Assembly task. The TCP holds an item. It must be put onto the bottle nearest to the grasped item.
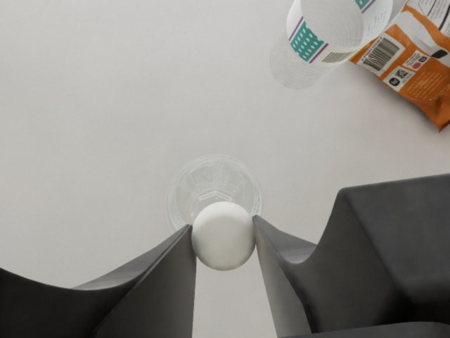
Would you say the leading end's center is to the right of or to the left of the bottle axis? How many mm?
4.2 mm right

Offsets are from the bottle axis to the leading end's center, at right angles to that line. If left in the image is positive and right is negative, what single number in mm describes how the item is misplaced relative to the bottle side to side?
-4.2 mm

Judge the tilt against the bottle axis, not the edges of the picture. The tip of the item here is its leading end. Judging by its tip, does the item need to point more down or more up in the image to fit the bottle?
down

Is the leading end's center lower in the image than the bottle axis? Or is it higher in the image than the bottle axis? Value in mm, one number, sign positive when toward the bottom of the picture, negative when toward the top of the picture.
5.9

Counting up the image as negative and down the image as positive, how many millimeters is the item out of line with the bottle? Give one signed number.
+5.9 mm
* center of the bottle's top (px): [214, 216]
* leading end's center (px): [224, 232]
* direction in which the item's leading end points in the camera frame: [0.02, -0.10, 0.99]

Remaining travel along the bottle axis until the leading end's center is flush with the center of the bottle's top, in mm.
Unclear from nearly end-on: roughly 1 to 17 mm. A side view would help.
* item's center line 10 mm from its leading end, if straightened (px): [224, 237]
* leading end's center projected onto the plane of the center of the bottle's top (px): [223, 228]
